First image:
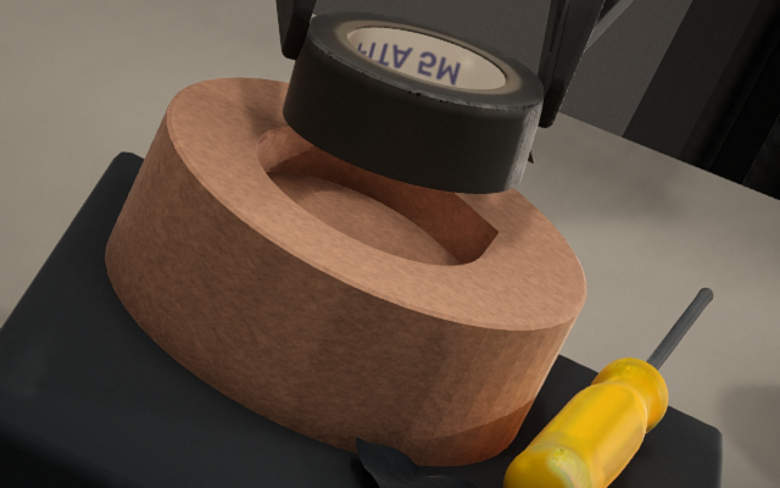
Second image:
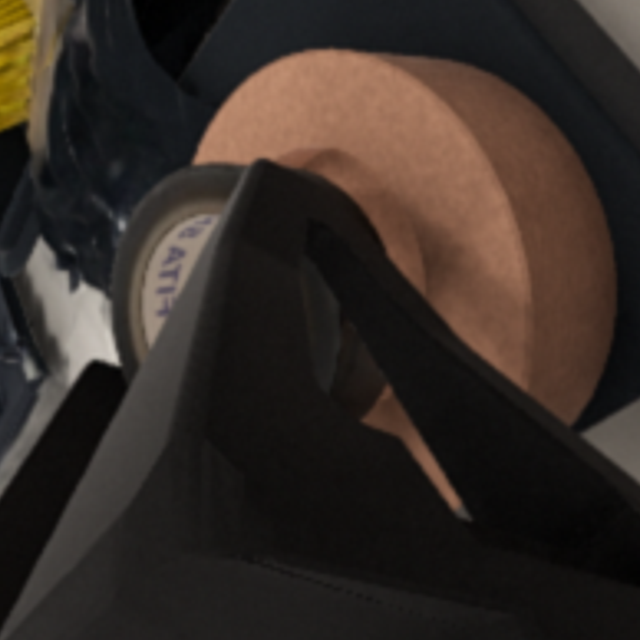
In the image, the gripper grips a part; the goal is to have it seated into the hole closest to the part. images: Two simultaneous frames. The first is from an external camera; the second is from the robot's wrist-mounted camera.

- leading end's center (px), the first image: (411, 143)
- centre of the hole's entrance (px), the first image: (380, 196)
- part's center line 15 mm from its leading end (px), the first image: (432, 72)
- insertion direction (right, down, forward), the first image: [-0.41, 0.83, 0.38]
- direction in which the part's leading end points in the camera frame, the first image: [-0.27, 0.91, 0.32]
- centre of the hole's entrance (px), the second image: (316, 283)
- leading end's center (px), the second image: (276, 310)
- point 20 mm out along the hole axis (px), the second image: (236, 302)
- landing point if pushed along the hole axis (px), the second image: (320, 298)
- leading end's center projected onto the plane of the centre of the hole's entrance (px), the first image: (386, 193)

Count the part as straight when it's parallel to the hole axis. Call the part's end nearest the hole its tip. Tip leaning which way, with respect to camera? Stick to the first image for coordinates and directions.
Toward the camera.

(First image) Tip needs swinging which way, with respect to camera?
Away from the camera.

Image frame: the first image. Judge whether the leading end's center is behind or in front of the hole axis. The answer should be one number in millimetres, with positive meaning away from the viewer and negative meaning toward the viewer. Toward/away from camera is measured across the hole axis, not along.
+3

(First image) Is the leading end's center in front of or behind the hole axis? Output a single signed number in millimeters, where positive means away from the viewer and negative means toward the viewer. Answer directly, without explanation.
+3

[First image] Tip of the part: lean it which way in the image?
Left

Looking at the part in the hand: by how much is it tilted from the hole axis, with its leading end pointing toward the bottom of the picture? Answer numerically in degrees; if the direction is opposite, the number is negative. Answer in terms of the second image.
0
